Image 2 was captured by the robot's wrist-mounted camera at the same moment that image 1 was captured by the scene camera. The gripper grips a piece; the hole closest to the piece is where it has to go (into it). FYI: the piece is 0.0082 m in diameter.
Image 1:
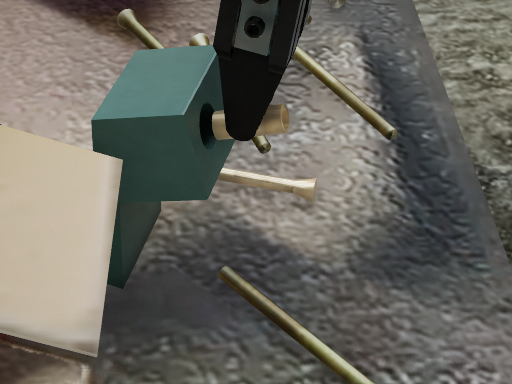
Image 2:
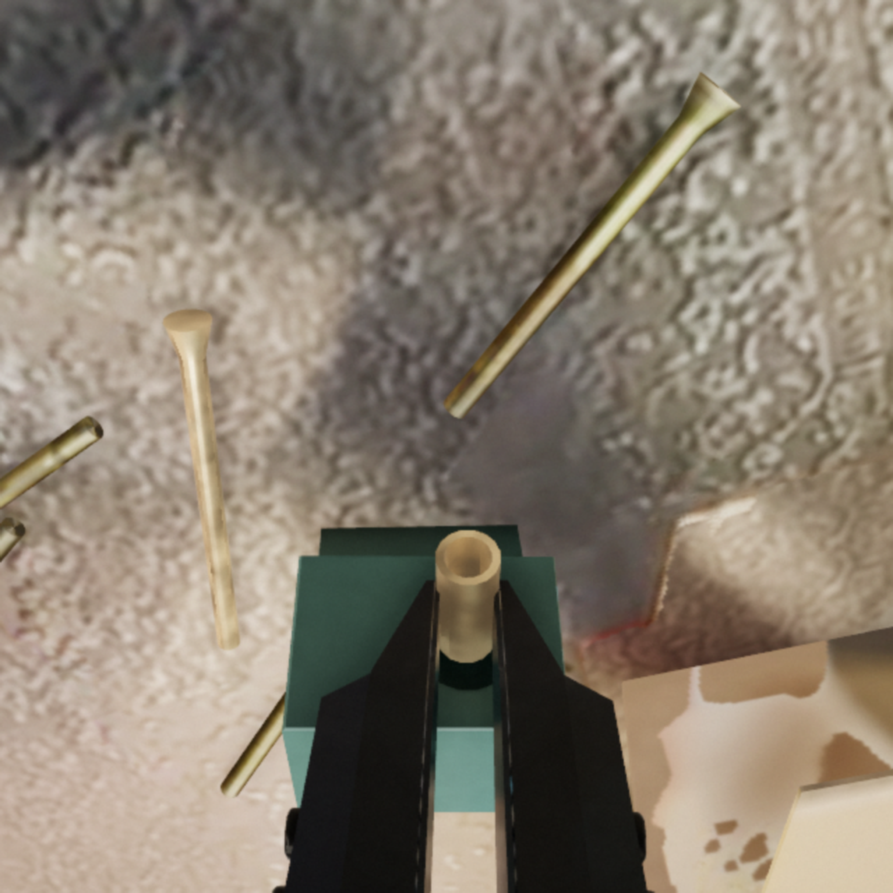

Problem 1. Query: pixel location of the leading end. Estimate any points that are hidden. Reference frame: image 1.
(217, 125)
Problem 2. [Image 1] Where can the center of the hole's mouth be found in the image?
(208, 126)
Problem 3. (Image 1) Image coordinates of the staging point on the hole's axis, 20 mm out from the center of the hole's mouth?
(273, 122)
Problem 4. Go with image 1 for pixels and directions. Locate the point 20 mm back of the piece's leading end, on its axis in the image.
(282, 118)
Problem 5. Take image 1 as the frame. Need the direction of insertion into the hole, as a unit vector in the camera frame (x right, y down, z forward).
[-0.95, 0.03, 0.32]
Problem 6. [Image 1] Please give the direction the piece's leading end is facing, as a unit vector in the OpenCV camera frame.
[-0.94, 0.08, 0.33]
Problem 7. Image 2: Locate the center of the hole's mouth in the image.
(466, 647)
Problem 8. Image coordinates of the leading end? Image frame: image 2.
(466, 636)
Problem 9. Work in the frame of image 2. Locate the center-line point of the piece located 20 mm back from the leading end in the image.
(468, 559)
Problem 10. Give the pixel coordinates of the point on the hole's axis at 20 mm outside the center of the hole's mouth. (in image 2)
(472, 567)
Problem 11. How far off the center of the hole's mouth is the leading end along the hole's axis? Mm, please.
3 mm
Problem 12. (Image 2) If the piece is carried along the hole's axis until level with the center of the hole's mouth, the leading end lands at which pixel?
(465, 646)
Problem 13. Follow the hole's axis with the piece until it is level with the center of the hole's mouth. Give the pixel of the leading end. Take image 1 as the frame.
(208, 126)
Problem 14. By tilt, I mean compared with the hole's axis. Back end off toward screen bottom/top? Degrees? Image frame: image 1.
Toward screen top, 3°
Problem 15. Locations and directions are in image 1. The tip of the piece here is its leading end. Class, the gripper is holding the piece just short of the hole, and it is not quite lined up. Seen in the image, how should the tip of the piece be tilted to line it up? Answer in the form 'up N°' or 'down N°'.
up 3°
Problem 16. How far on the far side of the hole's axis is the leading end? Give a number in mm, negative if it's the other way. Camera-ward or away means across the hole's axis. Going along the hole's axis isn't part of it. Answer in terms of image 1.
0
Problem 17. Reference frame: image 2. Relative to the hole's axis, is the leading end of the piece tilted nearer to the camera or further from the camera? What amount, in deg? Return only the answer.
Further, 3 degrees
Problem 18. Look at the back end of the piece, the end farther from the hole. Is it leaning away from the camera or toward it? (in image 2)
Toward it
